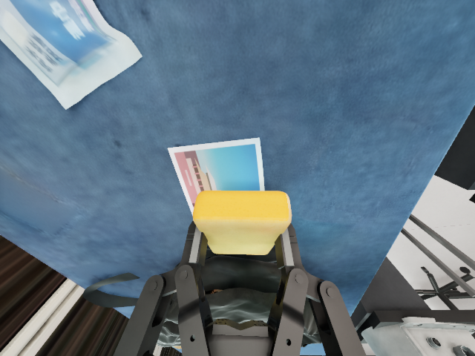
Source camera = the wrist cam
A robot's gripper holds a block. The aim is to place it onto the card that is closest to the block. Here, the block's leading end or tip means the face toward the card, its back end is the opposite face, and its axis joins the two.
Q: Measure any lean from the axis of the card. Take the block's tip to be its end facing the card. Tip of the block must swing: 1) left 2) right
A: 2

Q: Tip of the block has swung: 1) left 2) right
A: 1

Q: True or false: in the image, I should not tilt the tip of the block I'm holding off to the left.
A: True

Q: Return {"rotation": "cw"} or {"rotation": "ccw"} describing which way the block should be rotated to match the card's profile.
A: {"rotation": "ccw"}

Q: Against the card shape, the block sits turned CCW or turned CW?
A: CW

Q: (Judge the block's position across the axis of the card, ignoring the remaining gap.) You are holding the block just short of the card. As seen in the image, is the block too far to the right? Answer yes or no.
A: Yes

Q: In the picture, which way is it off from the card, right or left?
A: right

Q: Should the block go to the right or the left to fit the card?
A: It should go to the left.

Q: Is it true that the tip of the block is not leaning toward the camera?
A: No

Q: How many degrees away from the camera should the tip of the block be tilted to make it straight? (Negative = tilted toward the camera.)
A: 21°
